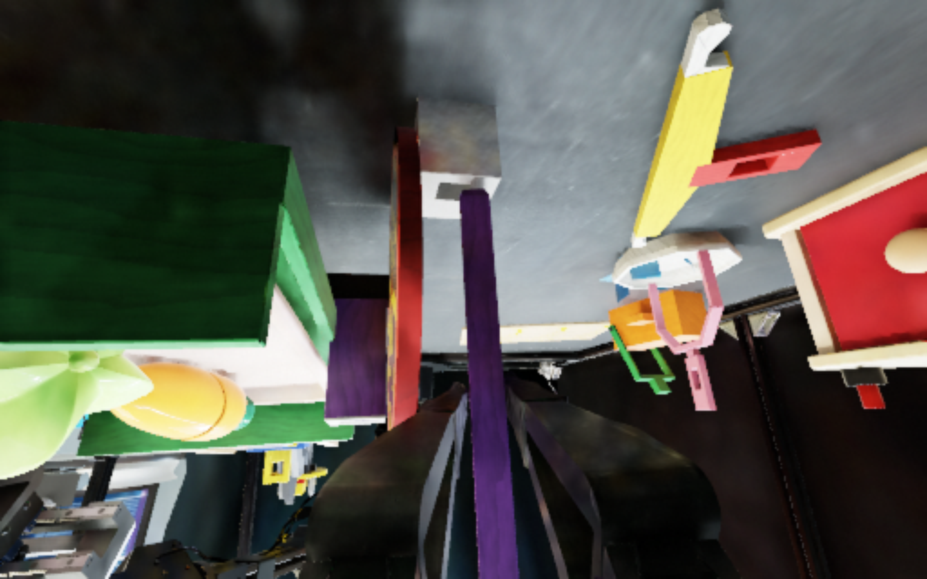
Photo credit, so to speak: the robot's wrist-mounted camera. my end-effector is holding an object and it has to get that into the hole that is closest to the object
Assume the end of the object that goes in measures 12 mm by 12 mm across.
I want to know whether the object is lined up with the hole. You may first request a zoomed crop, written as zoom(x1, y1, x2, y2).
zoom(390, 120, 580, 310)
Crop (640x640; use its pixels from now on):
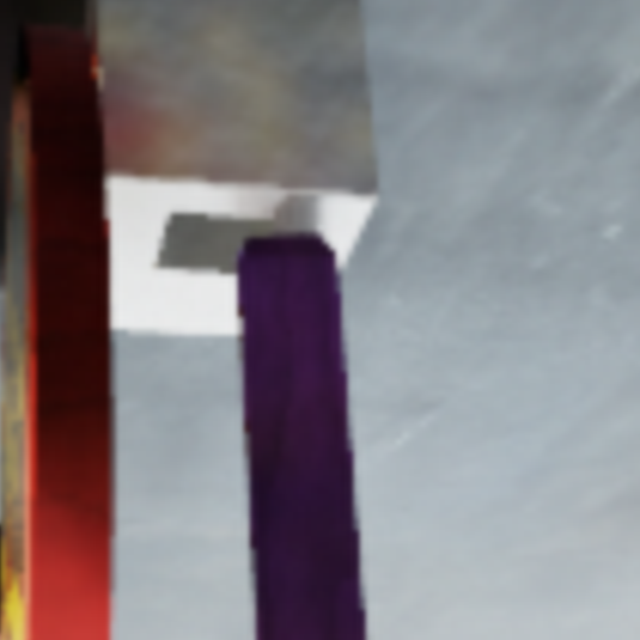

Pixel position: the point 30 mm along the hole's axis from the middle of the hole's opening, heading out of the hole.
[224, 467]

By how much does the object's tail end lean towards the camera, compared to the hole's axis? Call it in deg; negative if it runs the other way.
-2

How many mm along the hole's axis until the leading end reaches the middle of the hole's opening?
3 mm

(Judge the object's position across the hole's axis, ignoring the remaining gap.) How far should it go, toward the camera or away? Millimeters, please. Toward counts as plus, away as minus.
-2 mm

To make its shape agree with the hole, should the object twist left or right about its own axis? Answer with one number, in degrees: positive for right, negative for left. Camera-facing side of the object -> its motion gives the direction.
14

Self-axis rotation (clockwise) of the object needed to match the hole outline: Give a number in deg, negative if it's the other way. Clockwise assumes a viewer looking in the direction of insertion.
14

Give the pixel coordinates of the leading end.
[284, 252]

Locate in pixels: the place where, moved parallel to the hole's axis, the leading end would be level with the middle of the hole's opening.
[283, 230]

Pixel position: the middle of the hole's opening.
[213, 245]
